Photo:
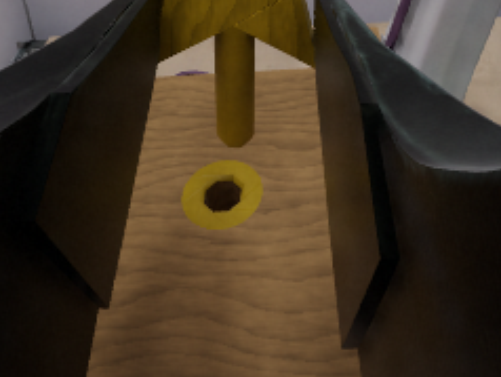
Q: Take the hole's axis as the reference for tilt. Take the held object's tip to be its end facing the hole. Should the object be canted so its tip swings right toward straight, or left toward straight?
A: Right
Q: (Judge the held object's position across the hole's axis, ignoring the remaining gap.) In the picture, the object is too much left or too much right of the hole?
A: Too much right
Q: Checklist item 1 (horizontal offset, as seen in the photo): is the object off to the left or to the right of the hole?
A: Right
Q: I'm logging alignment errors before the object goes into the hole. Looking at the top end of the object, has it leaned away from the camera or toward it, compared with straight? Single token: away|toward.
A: toward
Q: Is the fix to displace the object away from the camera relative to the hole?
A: Yes
